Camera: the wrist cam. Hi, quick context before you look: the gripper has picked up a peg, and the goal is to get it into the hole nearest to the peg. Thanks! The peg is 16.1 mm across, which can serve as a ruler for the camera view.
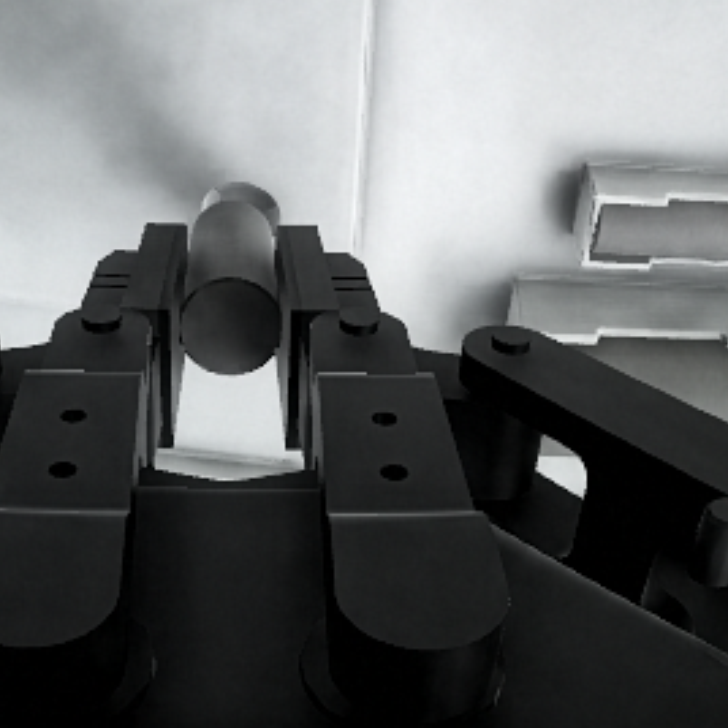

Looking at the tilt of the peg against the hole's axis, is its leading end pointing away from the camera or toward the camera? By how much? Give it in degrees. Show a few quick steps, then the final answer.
If it were straight, the peg would be seen about 38° from end-on
It's seen about 16° from end-on
Its rear end leans 38 - 16 = 22° toward the camera, so its leading end points away from the camera
Answer: Away, 22°
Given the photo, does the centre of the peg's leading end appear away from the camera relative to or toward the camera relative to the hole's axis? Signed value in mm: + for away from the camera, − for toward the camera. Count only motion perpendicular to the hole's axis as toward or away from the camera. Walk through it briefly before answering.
Leading end at (231, 238), hole at (240, 215)
Gap along the axis ≈ 12.0 mm
Pushed straight in, it lands at (241, 205)
Its miss has a component of 10.4 px toward the camera
Scale that way ≈ 3.84 px/mm
Offset = 10.4 / 3.84 = 2.7 mm
Answer: -2.7
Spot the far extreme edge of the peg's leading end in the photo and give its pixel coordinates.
(222, 275)
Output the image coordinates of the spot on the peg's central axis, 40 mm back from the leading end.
(230, 307)
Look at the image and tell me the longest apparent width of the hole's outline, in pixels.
79 px
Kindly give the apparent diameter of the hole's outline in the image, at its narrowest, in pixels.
64 px
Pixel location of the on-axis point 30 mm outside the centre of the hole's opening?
(215, 306)
